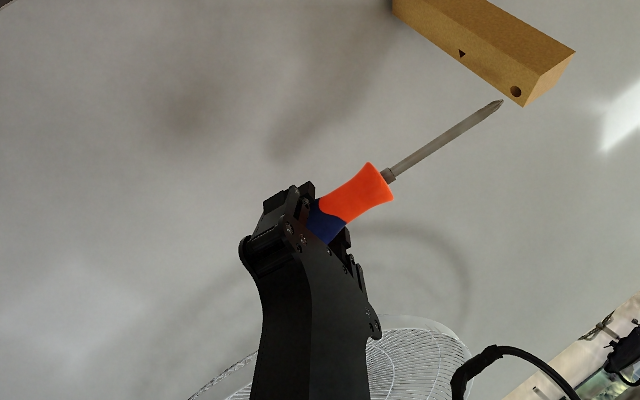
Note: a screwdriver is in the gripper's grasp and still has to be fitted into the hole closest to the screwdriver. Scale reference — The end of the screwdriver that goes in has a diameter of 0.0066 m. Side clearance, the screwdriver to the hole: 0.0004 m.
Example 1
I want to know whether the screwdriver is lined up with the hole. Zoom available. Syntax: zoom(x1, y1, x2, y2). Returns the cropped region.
zoom(450, 50, 550, 150)
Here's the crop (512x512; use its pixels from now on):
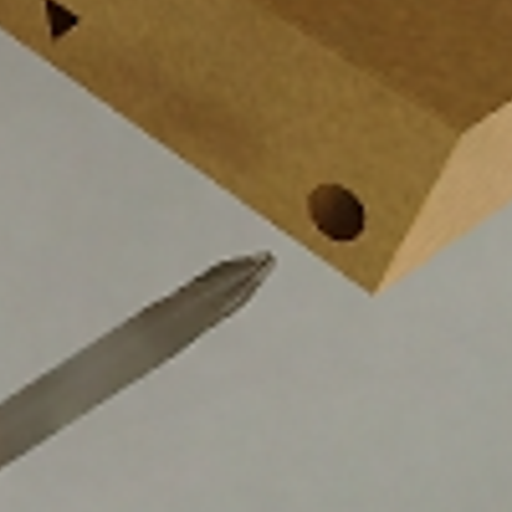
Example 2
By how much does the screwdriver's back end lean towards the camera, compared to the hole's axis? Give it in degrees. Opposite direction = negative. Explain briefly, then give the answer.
If it were straight, the screwdriver would be seen about 53° from end-on
It's seen about 68° from end-on
Its back end leans 68 - 53 = 15° further from the camera, so its leading end points nearer to the camera
=> -15
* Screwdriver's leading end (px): [271, 258]
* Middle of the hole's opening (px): [336, 212]
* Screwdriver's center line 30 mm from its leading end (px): [35, 413]
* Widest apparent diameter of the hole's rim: 66 px
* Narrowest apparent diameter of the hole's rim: 50 px
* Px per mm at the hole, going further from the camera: 6.7
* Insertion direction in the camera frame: [0.82, -0.56, 0.08]
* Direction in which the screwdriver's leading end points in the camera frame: [0.81, -0.55, -0.19]
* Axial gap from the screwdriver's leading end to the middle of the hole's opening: 10.0 mm
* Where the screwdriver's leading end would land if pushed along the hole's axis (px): [340, 211]
